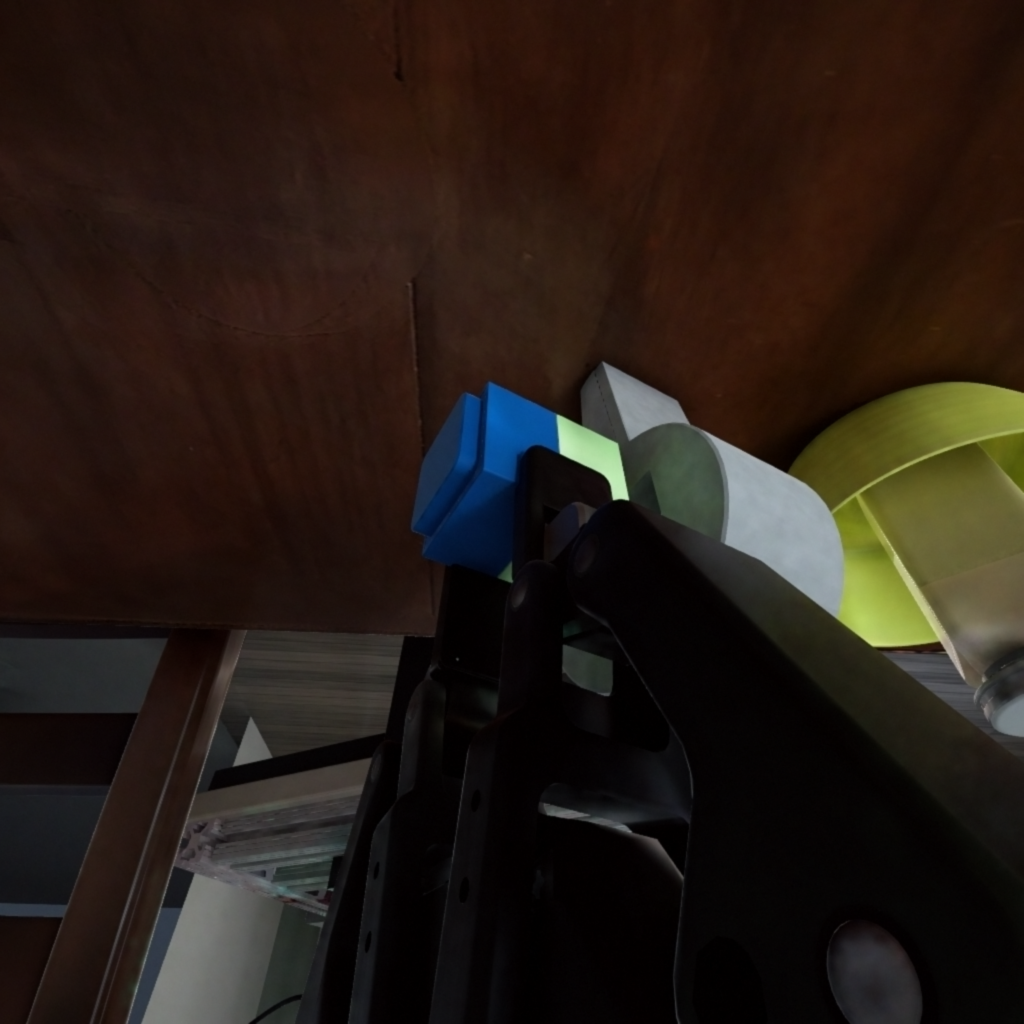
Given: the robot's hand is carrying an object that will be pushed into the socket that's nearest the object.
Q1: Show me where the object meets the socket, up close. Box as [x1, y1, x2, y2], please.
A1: [370, 370, 800, 800]
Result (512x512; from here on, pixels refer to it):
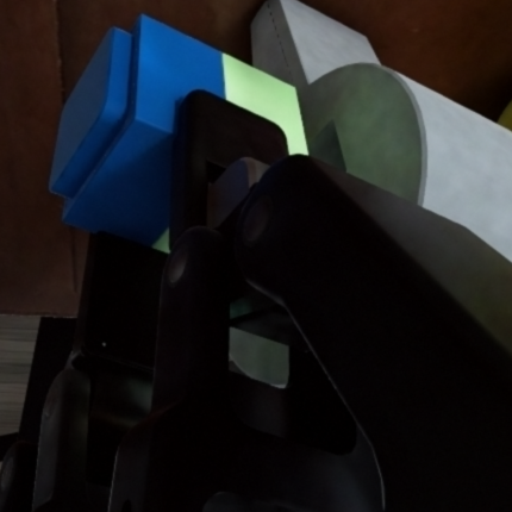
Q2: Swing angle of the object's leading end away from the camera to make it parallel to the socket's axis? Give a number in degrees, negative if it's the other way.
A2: -1
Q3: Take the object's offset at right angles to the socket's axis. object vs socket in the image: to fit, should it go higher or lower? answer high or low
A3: low
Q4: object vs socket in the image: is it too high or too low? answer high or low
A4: high
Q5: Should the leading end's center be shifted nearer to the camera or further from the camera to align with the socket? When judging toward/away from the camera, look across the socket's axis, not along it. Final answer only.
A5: Nearer
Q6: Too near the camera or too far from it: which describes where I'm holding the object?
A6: Too far from it.
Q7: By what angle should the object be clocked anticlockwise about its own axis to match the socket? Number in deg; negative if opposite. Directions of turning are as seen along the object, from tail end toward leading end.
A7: 1
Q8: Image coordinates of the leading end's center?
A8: [260, 182]
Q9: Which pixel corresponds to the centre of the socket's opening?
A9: [299, 215]
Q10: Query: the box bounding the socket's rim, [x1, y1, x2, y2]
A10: [251, 117, 362, 314]
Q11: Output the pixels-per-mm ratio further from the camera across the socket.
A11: 2.4
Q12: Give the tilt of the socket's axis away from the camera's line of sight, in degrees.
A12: 59
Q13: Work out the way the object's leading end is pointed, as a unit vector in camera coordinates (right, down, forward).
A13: [0.87, 0.34, 0.35]
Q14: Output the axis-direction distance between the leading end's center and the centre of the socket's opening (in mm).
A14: 10
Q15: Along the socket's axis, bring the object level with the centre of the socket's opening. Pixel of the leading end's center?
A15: [299, 198]
